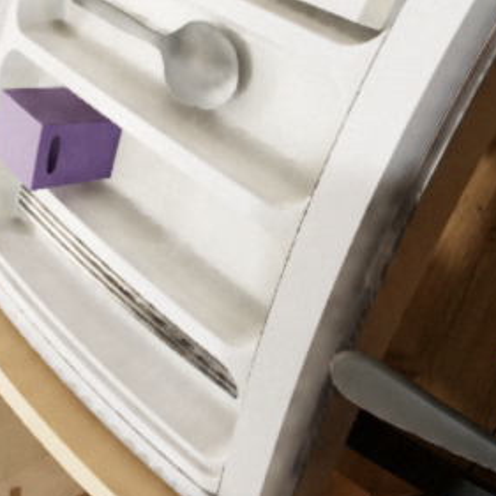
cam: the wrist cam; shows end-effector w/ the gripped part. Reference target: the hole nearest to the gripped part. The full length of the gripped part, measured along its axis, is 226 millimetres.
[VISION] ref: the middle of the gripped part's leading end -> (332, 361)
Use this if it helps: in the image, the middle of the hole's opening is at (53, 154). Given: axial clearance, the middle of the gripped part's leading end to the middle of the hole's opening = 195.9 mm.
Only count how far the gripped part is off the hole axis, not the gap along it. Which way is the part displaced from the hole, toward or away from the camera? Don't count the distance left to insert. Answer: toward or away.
toward
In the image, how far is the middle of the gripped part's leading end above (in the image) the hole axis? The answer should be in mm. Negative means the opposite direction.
+3
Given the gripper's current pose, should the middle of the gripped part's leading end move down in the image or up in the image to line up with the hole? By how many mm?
3 mm down
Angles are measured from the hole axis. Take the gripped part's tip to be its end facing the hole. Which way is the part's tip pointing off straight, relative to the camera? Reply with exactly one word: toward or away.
toward
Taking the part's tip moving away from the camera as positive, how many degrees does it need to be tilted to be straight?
8°
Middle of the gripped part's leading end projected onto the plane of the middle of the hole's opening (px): (42, 137)
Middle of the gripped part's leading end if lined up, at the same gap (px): (337, 374)
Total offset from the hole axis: 14 mm
